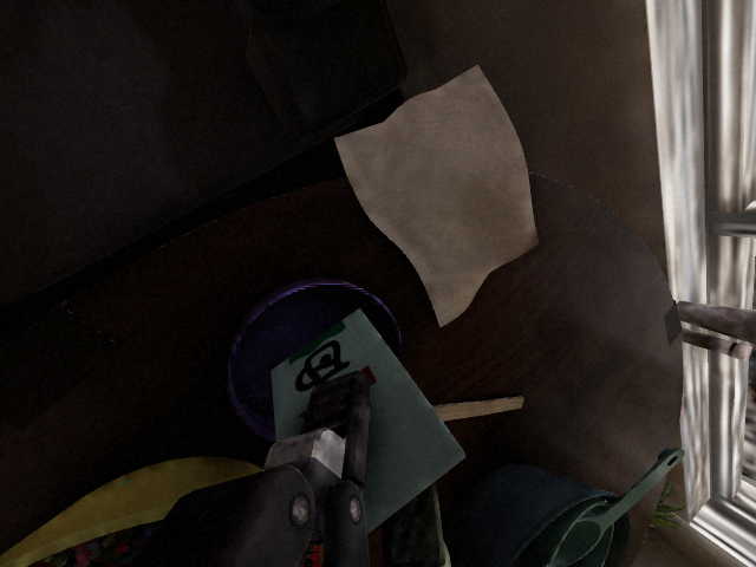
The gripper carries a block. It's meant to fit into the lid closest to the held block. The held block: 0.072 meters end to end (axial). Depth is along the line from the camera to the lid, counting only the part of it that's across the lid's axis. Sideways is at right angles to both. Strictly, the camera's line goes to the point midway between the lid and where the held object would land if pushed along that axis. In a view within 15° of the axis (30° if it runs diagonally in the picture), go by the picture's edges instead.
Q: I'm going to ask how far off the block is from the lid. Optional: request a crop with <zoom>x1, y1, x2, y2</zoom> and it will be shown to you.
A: <zoom>130, 210, 480, 560</zoom>
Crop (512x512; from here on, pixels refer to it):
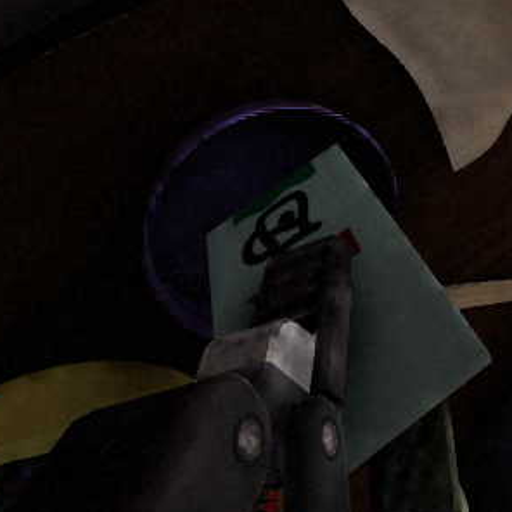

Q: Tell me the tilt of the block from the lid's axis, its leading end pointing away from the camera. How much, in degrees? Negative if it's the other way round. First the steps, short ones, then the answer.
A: If it were straight, the block would be seen about 34° from end-on
It's seen about 38° from end-on
Its rear end leans 38 - 34 = 4° further from the camera, so its leading end points nearer to the camera
So: -4

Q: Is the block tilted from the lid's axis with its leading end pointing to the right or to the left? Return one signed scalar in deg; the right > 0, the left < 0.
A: +7
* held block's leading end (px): (312, 235)
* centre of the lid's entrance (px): (285, 230)
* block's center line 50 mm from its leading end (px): (360, 347)
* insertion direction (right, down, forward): [-0.41, -0.22, 0.88]
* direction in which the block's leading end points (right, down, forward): [-0.34, -0.33, 0.88]
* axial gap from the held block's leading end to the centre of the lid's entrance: 10.3 mm
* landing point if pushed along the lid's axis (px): (304, 222)
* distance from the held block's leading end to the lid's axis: 7.4 mm
